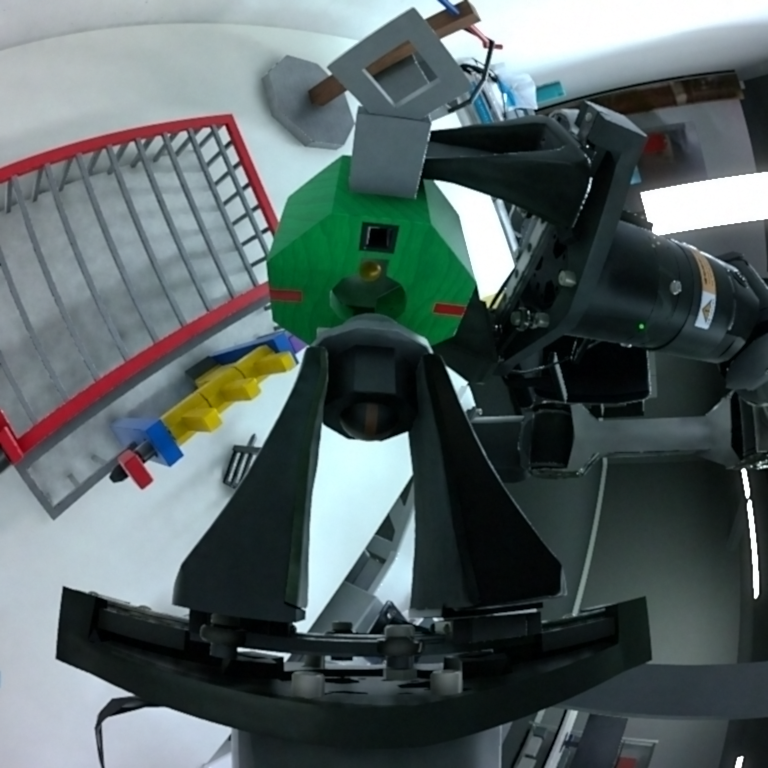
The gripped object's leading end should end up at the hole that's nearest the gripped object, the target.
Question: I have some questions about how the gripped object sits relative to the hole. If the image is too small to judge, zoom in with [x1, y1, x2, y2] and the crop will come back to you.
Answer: [260, 220, 550, 510]
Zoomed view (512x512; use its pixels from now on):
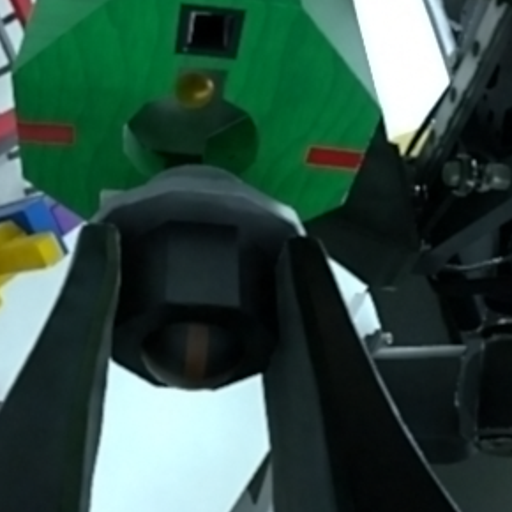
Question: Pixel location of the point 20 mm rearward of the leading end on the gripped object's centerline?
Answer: x=193, y=291
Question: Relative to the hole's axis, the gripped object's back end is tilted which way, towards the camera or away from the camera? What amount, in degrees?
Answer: 4° towards
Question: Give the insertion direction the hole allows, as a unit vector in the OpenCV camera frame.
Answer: [0.00, -0.84, 0.54]
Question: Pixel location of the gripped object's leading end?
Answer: x=195, y=205
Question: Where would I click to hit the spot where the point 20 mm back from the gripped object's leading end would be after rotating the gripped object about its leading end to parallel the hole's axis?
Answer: x=193, y=296
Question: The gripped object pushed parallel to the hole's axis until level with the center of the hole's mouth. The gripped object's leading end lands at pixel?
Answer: x=196, y=171
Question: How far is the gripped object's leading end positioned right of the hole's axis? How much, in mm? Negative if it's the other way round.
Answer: 0.9
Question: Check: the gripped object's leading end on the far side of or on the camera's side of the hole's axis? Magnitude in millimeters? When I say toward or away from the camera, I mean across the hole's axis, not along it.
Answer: 8.0 mm to the far side
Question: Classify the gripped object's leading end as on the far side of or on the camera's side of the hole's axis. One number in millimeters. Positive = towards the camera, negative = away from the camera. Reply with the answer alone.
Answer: -8.0
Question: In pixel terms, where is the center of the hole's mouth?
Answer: x=192, y=142
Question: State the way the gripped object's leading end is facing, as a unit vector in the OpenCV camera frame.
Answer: [-0.01, -0.80, 0.60]
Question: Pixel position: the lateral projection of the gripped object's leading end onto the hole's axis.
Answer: x=191, y=177
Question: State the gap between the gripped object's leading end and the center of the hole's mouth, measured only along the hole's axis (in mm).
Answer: 8.6
